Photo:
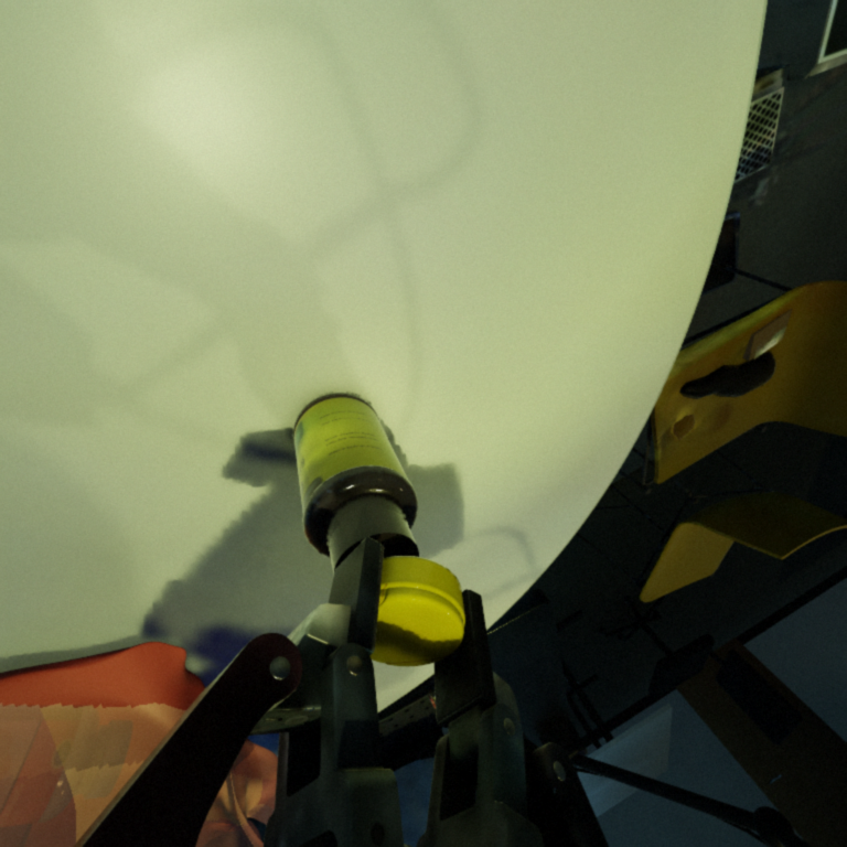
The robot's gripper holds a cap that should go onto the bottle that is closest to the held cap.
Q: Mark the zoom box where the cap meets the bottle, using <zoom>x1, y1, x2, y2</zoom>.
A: <zoom>280, 480, 500, 700</zoom>
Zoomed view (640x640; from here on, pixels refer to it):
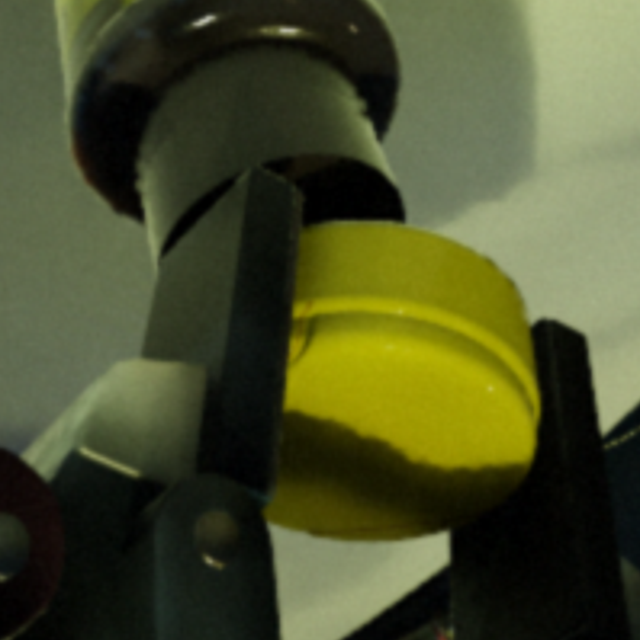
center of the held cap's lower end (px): (369, 329)
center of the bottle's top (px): (285, 250)
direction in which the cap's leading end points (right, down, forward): [0.02, -0.52, 0.86]
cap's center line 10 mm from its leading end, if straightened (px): (394, 399)
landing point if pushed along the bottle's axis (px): (341, 254)

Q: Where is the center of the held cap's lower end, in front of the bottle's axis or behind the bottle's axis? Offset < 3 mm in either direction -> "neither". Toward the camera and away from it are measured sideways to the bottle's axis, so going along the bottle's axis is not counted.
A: behind

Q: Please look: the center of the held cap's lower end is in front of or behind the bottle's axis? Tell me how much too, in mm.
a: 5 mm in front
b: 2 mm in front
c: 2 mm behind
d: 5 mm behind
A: d

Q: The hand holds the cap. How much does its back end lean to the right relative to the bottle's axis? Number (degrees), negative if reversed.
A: -20

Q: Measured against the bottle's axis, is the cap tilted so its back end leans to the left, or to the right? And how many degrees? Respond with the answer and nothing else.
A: 20° left
